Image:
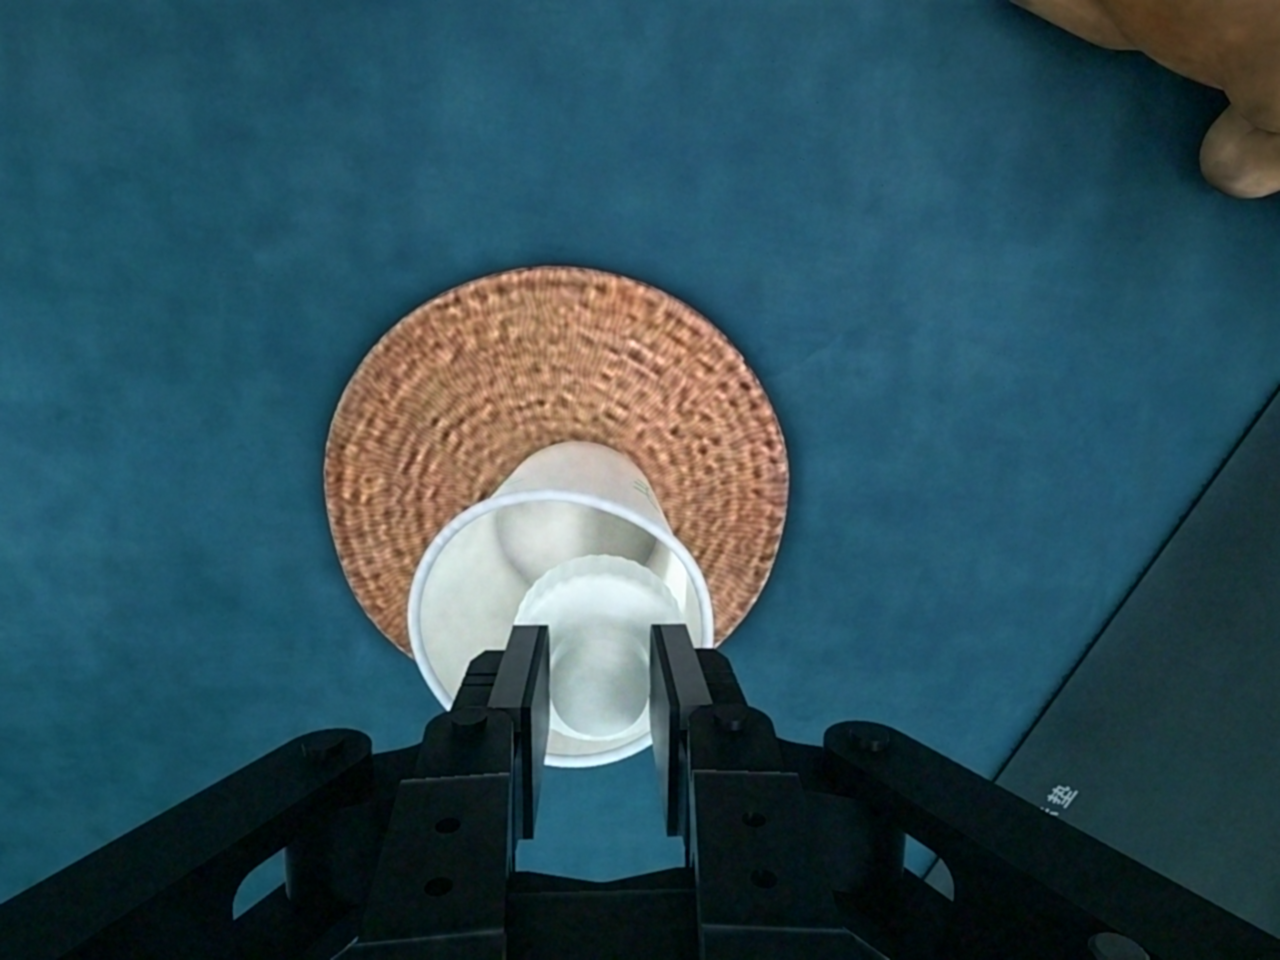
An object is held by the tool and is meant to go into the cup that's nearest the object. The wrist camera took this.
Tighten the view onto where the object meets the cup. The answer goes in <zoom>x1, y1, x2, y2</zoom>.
<zoom>320, 310, 970, 960</zoom>
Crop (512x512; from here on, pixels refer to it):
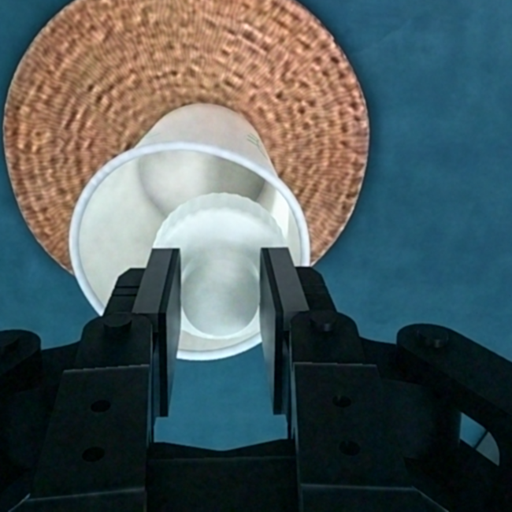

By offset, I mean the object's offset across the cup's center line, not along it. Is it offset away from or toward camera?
Toward

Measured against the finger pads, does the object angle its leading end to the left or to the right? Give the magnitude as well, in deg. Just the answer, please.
0°

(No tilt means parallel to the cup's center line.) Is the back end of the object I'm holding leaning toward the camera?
Yes.

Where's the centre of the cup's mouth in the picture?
(189, 257)

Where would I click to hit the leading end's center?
(220, 257)

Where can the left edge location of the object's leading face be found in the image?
(152, 253)

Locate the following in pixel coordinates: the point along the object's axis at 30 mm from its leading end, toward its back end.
(220, 304)

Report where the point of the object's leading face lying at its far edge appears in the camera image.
(215, 320)

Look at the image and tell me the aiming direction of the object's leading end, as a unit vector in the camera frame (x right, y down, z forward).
[-0.05, -0.18, 0.98]

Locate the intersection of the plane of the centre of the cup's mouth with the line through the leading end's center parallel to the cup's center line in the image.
(220, 243)

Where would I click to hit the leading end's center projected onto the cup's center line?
(187, 271)

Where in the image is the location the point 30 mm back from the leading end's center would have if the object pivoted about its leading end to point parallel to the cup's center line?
(218, 317)
